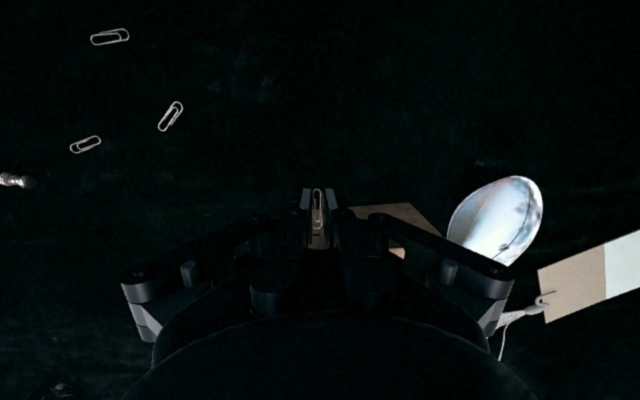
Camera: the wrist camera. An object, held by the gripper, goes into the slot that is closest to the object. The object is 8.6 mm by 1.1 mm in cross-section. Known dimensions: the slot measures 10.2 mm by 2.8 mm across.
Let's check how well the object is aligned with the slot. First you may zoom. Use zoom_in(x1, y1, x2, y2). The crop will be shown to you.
zoom_in(260, 170, 360, 270)
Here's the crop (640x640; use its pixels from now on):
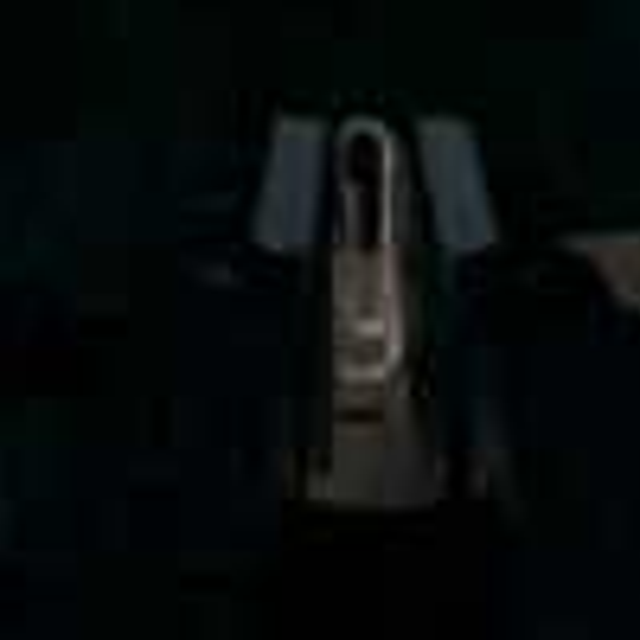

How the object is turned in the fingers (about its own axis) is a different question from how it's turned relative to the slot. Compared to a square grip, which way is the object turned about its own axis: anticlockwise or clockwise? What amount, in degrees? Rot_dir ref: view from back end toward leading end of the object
Hard to tell from this view: somewhere between 31.0 degrees clockwise and 8.0 degrees anticlockwise. A closer look or another angle would help.

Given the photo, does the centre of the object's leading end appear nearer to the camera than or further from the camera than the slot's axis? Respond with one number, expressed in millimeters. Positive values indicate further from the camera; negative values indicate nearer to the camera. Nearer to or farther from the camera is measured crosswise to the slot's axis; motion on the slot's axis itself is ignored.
-1

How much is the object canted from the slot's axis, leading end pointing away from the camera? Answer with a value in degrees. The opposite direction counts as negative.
-9.8

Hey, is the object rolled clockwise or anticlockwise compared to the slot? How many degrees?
Hard to tell from this view: somewhere between 28.0 degrees clockwise and 11.0 degrees anticlockwise. A closer look or another angle would help.
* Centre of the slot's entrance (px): [333, 416]
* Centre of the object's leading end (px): [362, 379]
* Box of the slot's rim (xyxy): [288, 407, 379, 425]
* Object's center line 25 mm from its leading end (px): [369, 157]
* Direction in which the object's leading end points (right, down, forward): [-0.03, 0.98, 0.17]
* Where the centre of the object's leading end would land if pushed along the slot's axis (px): [365, 417]
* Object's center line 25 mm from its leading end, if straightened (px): [342, 167]
